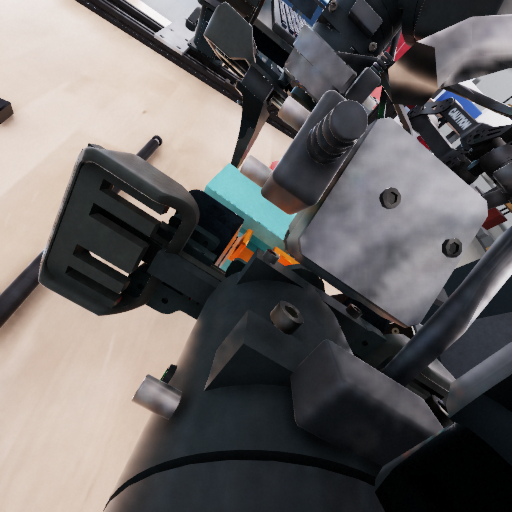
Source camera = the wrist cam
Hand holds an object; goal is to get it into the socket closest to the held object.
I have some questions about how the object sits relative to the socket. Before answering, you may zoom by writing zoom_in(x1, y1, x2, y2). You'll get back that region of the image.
zoom_in(190, 160, 360, 330)
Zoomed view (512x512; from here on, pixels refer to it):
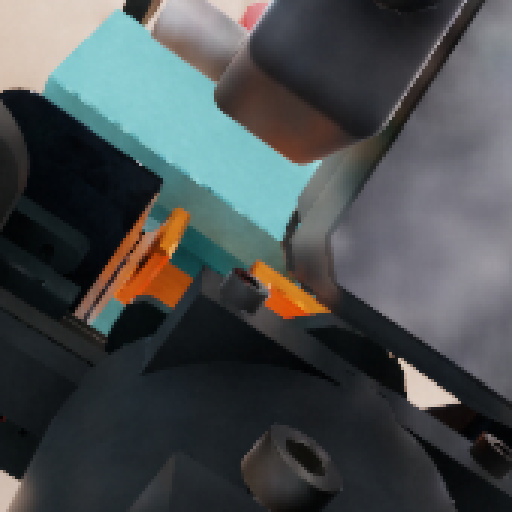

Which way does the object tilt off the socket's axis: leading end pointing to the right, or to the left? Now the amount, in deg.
0°

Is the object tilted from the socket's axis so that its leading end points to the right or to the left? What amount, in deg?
0°

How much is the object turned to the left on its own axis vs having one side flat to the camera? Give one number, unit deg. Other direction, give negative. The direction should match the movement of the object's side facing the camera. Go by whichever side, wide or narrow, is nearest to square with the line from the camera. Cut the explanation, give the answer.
-16

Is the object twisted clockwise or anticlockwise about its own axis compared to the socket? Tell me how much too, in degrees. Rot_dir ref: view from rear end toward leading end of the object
0°

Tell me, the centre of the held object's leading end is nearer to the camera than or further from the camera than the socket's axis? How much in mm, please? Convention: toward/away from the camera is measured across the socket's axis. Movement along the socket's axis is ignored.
7.8 mm nearer

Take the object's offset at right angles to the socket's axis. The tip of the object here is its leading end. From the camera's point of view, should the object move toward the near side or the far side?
Toward the far side.
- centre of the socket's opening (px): [212, 284]
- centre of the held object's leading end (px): [235, 282]
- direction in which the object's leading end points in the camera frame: [0.32, -0.67, 0.67]
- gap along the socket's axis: 3.0 mm
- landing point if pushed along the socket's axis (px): [238, 275]
